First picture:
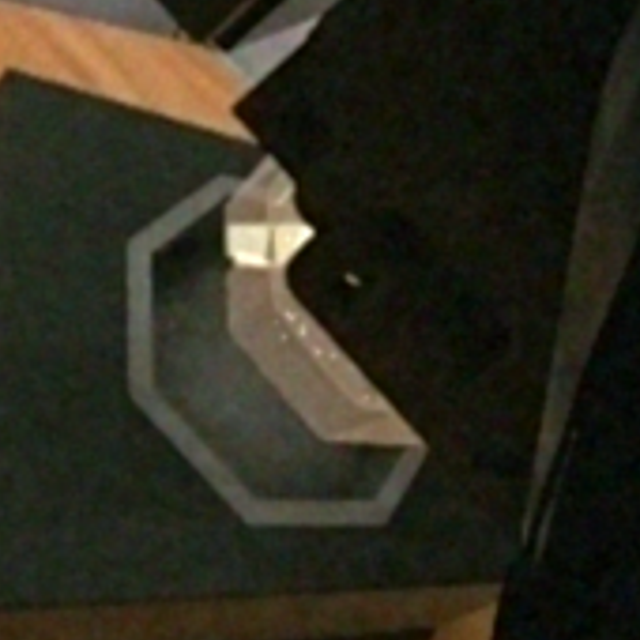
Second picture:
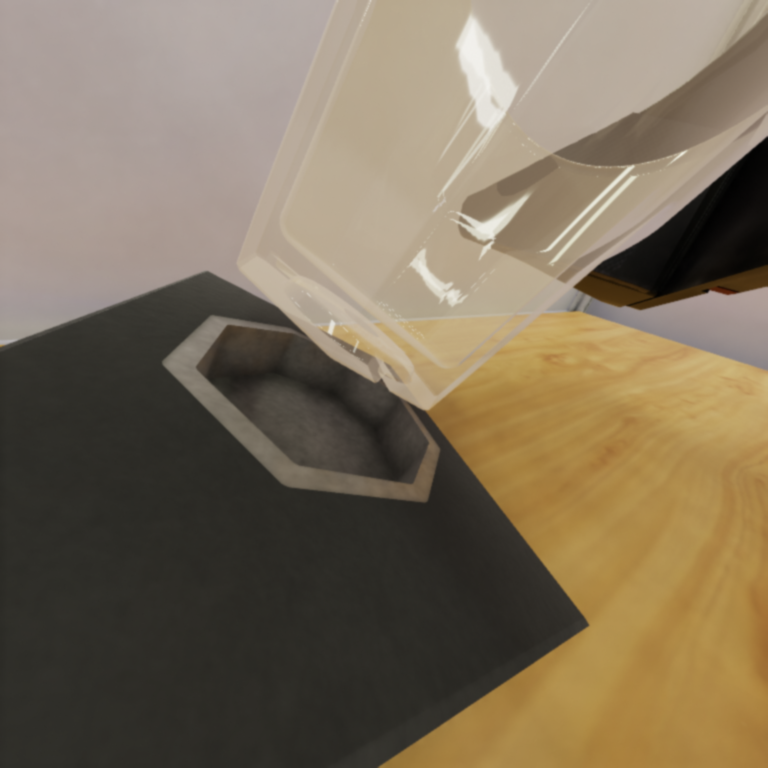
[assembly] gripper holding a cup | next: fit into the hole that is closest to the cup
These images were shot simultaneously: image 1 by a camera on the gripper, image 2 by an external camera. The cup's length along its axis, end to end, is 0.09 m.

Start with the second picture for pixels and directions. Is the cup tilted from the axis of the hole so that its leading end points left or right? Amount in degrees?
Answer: 5.7 deg left
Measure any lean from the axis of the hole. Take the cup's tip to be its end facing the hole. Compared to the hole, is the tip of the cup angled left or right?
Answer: Left.
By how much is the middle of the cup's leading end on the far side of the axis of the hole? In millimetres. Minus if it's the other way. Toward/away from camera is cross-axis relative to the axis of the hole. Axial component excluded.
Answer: 2
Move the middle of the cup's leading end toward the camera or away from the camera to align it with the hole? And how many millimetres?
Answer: 2 mm toward
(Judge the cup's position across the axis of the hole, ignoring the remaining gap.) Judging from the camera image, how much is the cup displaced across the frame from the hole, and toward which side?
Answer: 4 mm toward the left
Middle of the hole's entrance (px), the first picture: (298, 339)
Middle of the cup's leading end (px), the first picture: (360, 291)
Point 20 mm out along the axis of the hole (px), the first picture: (354, 297)
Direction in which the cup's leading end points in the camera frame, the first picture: [-0.65, 0.48, 0.59]
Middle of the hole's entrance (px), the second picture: (337, 388)
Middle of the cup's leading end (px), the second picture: (354, 332)
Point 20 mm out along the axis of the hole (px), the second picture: (370, 335)
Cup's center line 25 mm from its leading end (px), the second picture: (408, 260)
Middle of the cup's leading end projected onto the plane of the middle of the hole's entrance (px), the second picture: (326, 379)
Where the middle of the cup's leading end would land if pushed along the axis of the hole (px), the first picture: (311, 328)
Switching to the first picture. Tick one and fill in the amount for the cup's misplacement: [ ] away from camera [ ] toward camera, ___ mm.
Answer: Away from camera, 5 mm
